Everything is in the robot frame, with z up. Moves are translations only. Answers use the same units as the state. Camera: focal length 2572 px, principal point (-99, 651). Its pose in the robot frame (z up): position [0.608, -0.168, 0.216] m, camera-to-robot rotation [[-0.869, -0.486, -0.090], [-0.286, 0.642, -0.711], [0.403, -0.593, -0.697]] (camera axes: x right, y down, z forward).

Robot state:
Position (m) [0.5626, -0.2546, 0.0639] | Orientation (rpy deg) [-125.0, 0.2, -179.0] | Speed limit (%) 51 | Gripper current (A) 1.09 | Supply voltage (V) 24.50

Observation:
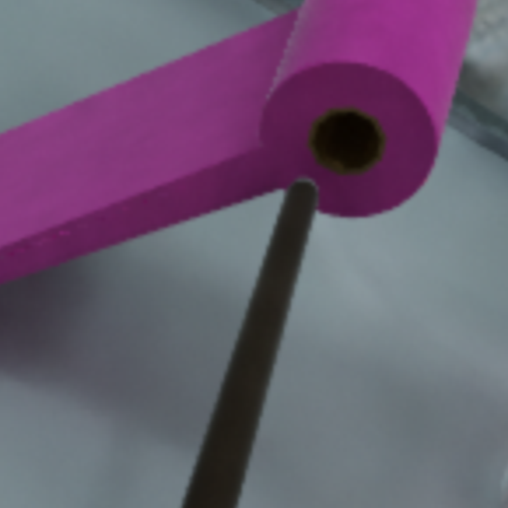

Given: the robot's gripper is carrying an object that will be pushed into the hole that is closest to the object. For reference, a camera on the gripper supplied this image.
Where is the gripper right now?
[0.5626, -0.2546, 0.0639]
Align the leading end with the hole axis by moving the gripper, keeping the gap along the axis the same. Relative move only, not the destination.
[-0.0012, 0.0000, 0.0070]
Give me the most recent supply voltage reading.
24.50 V
